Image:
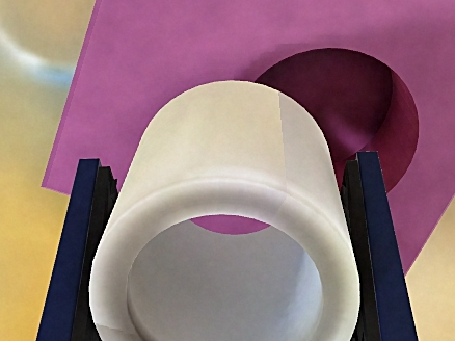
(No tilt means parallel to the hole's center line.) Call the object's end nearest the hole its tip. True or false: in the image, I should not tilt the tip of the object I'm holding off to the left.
False
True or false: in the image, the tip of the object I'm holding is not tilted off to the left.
True
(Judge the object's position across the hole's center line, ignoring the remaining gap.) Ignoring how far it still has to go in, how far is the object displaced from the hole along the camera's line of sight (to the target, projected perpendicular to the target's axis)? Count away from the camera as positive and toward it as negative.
-6.3 mm
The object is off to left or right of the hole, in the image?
Left
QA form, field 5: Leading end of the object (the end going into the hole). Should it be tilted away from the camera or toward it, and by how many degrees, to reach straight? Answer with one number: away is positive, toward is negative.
-4°
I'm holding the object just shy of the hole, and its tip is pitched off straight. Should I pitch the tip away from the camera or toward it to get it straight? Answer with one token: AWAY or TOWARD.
TOWARD
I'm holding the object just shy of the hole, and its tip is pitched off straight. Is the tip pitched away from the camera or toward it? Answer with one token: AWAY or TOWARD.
AWAY
